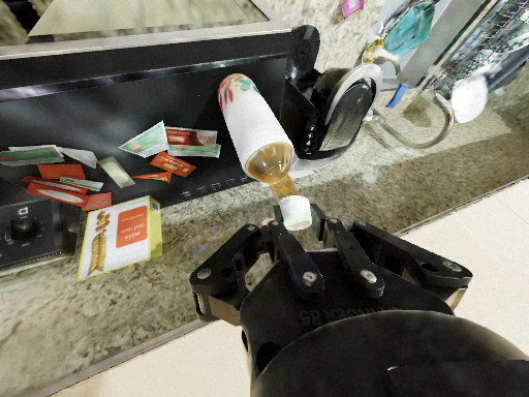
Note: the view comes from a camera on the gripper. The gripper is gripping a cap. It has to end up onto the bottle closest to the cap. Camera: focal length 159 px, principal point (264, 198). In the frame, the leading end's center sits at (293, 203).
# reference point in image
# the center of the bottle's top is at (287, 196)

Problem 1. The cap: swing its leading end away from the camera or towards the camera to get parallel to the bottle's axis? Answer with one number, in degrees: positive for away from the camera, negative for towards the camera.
-11

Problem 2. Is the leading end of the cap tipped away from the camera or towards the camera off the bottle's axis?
away

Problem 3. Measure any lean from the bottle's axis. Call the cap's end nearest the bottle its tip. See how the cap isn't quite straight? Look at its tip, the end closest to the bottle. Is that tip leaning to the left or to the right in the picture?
Right

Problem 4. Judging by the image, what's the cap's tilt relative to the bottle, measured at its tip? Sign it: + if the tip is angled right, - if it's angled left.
19°

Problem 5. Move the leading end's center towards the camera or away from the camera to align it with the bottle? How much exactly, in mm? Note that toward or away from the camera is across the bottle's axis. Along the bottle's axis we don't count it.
Unclear from this view: probably between 8.0 mm towards and 5.0 mm away. A closer look or another angle would help.

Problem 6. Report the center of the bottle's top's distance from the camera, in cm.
17.2 cm

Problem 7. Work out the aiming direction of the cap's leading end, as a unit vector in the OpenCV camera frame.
[0.02, -0.85, 0.52]

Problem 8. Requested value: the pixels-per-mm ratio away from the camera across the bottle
0.4

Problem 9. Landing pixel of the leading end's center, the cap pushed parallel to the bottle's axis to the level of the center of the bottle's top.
(290, 196)
